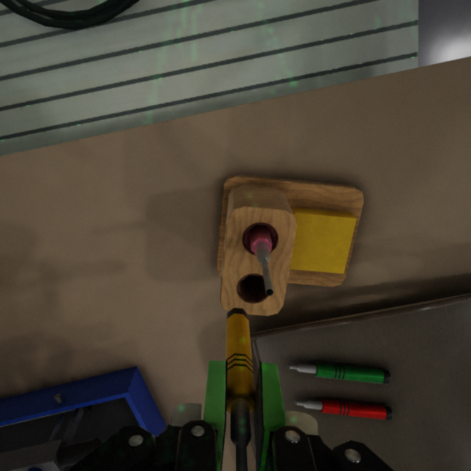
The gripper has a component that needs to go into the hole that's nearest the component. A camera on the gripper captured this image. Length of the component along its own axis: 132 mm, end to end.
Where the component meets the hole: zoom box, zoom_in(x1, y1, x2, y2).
zoom_in(160, 240, 320, 400)
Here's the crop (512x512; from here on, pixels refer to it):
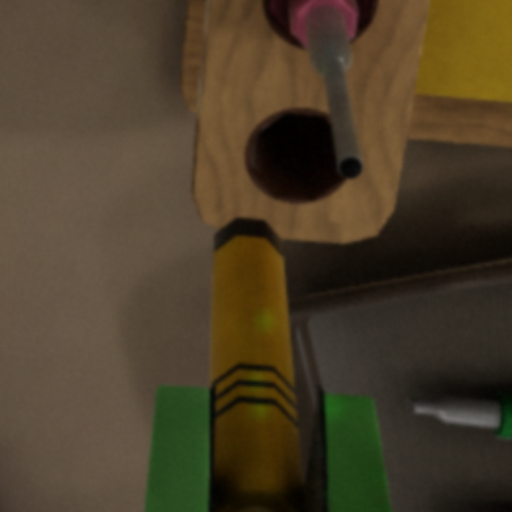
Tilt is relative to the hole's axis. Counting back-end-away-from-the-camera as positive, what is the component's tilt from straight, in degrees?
-5 degrees
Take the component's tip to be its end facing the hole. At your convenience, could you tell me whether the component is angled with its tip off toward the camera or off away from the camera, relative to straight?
Away
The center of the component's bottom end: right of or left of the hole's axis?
left
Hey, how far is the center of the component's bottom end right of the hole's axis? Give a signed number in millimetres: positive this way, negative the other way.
-11.9
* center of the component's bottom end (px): [246, 245]
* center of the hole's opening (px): [299, 156]
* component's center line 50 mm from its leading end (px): [251, 410]
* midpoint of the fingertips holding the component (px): [257, 453]
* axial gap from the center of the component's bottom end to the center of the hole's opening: 33.4 mm
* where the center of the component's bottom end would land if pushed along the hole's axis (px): [245, 158]
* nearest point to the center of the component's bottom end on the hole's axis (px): [308, 243]
